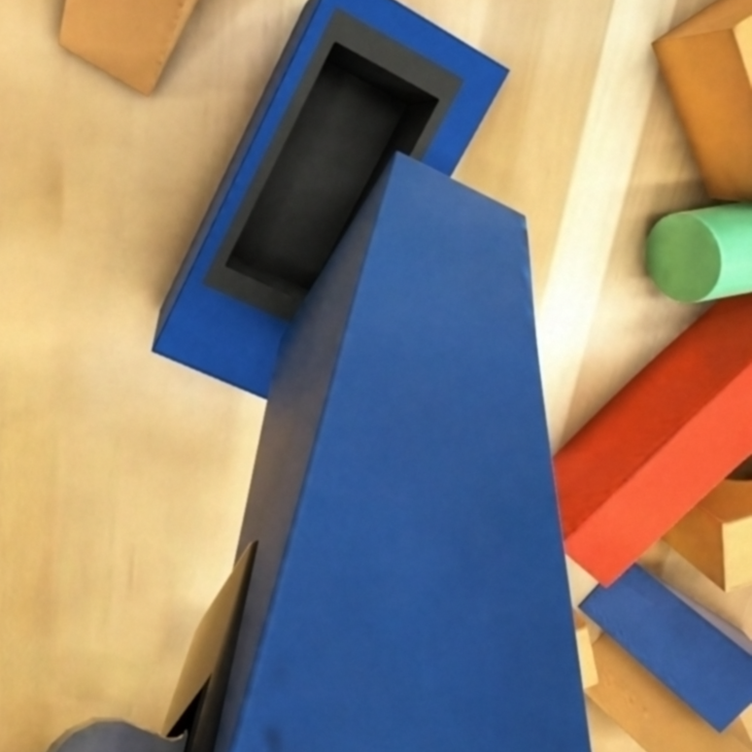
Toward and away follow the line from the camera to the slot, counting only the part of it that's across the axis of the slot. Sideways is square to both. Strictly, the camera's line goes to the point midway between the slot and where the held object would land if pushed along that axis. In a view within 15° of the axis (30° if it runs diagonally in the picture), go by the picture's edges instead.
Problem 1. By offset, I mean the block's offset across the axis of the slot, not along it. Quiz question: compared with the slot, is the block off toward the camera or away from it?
Away from it

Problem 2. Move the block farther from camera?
No

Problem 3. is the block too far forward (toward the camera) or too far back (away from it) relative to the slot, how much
too far back, 23 mm

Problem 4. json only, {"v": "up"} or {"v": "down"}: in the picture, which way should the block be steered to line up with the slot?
{"v": "up"}

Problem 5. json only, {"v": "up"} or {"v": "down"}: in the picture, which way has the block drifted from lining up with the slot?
{"v": "down"}

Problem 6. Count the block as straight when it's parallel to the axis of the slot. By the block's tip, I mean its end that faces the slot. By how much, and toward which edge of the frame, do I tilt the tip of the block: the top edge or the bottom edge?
29° toward the bottom edge

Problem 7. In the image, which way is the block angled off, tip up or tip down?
Tip up

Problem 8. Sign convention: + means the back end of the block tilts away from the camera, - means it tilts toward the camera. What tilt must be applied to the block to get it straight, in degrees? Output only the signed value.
+11

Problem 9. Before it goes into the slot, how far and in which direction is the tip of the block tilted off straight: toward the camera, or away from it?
11° away from the camera

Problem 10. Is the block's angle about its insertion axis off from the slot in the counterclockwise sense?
Yes.

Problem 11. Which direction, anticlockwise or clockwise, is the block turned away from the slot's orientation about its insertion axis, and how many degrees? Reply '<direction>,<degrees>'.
anticlockwise,2

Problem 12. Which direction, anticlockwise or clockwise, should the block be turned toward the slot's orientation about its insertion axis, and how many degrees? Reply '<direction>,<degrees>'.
clockwise,2
